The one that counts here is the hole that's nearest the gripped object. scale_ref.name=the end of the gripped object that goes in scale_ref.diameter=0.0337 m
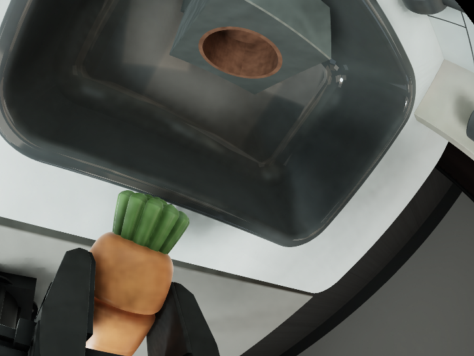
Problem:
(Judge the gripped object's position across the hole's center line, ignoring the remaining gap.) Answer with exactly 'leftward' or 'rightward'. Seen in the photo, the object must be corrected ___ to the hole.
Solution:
rightward
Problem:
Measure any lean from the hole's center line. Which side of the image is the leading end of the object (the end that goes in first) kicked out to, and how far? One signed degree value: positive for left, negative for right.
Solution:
-8°
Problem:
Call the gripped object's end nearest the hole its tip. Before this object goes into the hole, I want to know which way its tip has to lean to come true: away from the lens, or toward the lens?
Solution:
Toward the lens
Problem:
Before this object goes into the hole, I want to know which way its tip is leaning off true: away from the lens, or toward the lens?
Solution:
Away from the lens
